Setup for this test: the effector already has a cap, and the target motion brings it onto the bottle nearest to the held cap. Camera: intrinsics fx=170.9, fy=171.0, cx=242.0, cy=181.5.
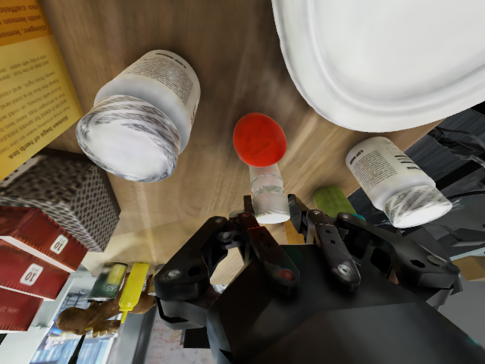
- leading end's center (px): (269, 198)
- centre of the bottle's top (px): (268, 195)
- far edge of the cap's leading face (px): (271, 204)
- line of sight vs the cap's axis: 69 degrees
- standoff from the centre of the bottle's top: 6 mm
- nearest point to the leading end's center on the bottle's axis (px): (269, 200)
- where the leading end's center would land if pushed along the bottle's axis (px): (268, 194)

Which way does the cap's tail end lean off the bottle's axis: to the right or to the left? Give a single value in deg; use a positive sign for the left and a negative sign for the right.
4

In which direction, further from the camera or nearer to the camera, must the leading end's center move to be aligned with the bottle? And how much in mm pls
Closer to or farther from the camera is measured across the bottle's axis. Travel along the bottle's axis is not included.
further, 2 mm

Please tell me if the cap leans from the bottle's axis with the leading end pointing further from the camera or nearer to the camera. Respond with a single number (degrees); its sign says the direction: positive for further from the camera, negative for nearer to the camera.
-14

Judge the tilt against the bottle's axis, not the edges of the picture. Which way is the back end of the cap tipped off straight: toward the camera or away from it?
The back end is tipped away from the camera.
